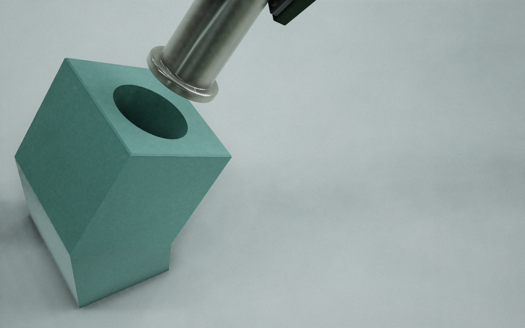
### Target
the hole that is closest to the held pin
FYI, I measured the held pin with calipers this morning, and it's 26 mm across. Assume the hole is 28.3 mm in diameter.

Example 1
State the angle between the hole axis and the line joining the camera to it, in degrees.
62

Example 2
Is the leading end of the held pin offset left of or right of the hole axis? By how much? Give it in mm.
3 mm right

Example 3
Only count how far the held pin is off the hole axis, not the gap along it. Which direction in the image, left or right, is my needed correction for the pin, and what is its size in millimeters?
Left, 3 mm

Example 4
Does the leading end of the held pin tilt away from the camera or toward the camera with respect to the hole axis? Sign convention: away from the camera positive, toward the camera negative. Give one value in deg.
-1

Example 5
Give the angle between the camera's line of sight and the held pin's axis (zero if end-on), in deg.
67

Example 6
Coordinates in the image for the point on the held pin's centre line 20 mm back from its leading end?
x=211, y=30

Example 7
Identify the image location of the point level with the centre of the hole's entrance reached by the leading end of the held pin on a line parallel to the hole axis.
x=157, y=115

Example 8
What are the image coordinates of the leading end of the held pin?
x=180, y=78

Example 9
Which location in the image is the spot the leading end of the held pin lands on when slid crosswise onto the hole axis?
x=174, y=73

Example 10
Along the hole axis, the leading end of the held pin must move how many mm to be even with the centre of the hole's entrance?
17 mm

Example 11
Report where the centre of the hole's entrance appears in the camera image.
x=151, y=111

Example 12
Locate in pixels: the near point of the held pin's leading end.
x=172, y=92
